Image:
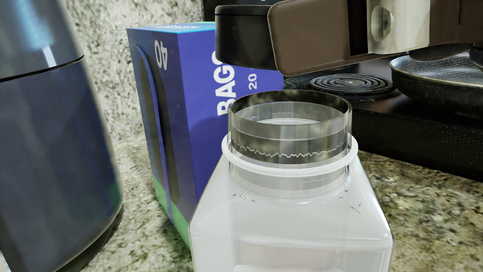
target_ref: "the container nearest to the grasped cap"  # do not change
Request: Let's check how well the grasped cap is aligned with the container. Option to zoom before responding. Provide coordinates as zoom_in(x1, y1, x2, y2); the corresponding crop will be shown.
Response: zoom_in(180, 0, 400, 220)
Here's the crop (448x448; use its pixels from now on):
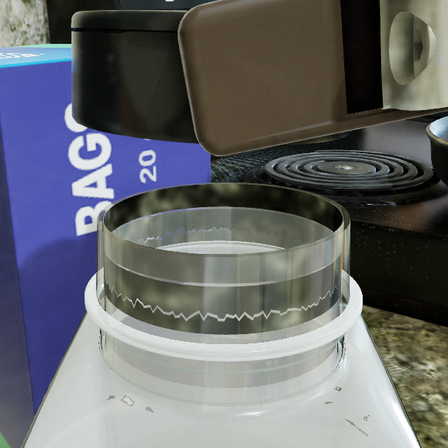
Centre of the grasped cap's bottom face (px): (208, 121)
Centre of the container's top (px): (220, 212)
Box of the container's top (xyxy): [96, 182, 350, 256]
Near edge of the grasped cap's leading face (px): (207, 144)
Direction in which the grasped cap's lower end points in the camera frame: [-0.03, 0.93, 0.38]
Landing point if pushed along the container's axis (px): (208, 200)
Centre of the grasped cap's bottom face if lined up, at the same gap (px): (221, 128)
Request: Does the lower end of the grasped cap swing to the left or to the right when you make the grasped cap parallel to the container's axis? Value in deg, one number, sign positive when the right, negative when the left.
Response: 4
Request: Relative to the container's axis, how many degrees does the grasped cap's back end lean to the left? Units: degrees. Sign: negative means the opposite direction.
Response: -4
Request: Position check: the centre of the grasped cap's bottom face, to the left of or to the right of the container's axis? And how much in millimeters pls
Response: 2 mm left
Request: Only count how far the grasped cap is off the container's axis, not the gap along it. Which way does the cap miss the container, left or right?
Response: left
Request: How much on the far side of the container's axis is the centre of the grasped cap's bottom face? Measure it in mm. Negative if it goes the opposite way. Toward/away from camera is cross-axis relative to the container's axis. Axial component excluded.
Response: 9
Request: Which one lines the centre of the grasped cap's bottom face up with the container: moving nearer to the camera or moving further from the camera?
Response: Nearer
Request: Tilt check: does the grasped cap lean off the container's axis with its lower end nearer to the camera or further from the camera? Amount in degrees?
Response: 1 degree nearer
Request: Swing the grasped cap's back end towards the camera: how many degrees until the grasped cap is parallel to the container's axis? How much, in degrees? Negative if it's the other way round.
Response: 1
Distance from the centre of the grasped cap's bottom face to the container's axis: 9 mm
